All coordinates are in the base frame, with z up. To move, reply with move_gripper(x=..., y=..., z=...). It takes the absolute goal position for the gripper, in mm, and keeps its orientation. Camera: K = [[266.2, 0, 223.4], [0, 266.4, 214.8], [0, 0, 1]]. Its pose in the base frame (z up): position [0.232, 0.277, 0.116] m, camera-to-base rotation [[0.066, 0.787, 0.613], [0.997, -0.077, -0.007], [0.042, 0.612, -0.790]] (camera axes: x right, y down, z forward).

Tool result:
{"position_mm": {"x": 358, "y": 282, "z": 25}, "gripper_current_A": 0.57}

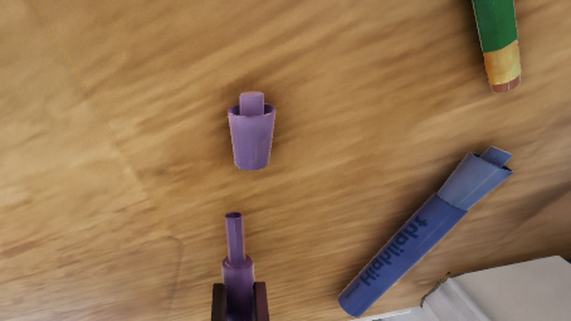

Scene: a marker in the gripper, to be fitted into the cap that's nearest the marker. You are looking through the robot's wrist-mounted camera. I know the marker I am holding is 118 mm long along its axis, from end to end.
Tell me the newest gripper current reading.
0.57 A
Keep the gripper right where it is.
move_gripper(x=358, y=282, z=25)
